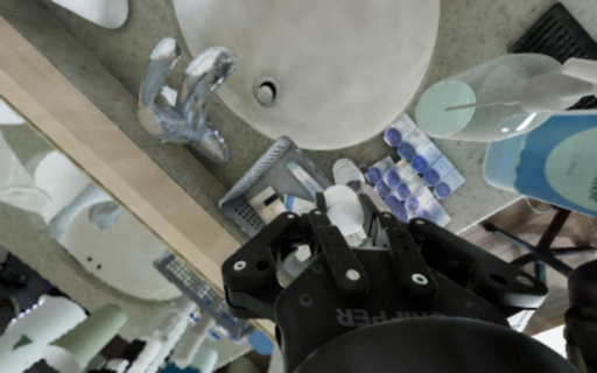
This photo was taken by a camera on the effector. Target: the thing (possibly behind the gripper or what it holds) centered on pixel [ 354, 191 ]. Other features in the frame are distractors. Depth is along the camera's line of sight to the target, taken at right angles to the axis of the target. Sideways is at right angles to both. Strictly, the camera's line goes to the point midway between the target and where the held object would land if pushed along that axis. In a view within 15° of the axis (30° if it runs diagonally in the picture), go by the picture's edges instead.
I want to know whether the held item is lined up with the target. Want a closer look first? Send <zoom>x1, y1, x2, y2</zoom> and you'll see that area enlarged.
<zoom>290, 130, 410, 250</zoom>
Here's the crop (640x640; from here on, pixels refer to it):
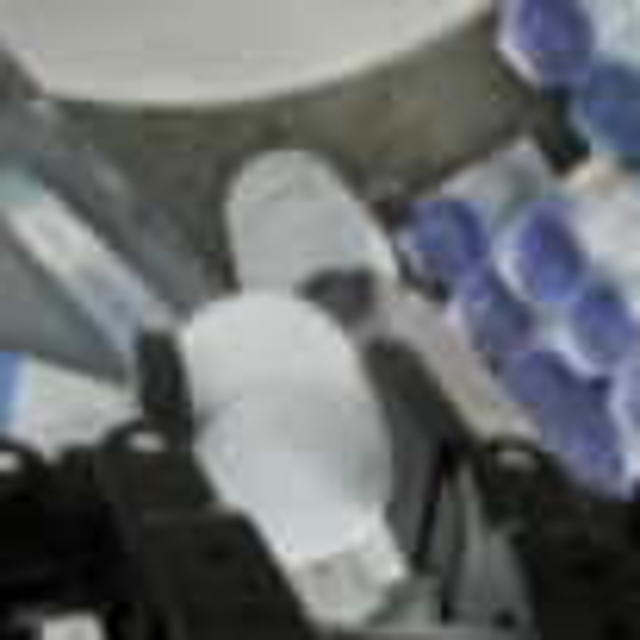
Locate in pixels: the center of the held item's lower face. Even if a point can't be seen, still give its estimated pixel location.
(256, 377)
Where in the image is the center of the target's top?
(343, 329)
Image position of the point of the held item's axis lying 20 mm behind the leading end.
(272, 430)
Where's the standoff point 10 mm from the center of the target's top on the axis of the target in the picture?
(352, 347)
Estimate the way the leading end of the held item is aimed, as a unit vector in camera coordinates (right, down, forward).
[0.07, -0.36, 0.93]
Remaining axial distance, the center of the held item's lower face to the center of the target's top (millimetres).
Can't tell exactly at this size: probably 10 to 32 mm. A closer look would help.
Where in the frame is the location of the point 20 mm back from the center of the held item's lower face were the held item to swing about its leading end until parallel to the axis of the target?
(266, 422)
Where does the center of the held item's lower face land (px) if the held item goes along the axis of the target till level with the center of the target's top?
(248, 340)
